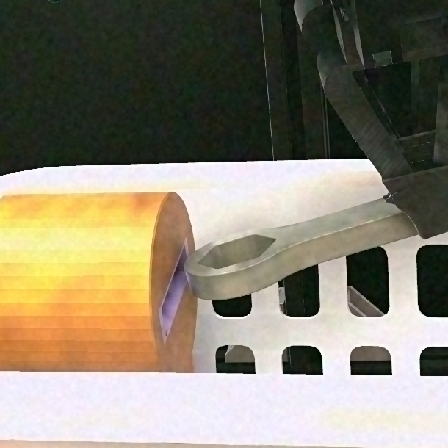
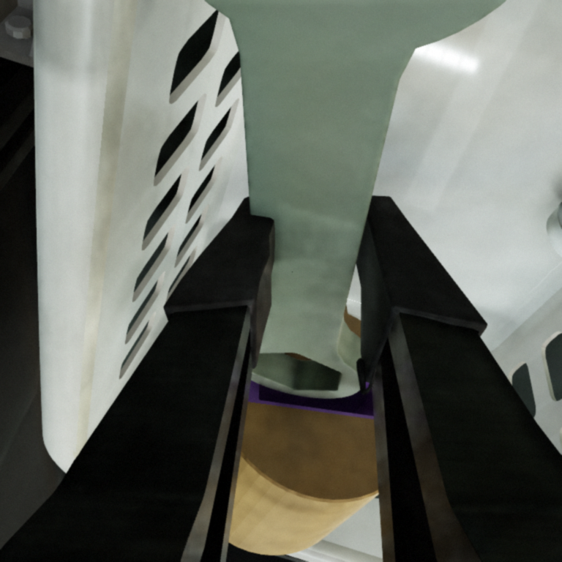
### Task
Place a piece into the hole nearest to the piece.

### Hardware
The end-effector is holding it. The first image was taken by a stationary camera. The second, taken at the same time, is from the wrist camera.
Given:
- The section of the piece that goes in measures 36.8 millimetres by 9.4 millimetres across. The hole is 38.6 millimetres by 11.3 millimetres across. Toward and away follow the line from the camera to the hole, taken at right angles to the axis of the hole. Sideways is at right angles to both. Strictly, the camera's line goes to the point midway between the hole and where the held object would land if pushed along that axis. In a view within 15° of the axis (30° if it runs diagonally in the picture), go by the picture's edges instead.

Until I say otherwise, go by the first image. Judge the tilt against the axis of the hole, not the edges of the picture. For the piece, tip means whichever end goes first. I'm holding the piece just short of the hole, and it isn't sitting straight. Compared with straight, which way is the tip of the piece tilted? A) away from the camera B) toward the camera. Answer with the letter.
B
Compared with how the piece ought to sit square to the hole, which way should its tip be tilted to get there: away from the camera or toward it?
Away from the camera
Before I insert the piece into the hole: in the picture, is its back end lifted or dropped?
Lifted
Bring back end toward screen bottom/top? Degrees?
Toward screen bottom, 16°
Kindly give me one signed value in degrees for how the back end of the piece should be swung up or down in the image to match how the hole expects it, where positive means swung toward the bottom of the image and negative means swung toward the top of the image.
+16°
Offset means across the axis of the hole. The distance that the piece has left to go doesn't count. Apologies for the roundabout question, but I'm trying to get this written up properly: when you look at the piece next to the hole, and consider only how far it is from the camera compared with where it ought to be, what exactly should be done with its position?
Move it closer to the camera
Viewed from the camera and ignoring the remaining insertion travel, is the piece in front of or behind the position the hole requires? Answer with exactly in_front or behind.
behind
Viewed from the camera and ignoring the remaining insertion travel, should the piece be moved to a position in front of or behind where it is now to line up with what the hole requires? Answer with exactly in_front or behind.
in_front
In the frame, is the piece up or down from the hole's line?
It's up from the line in the frame.
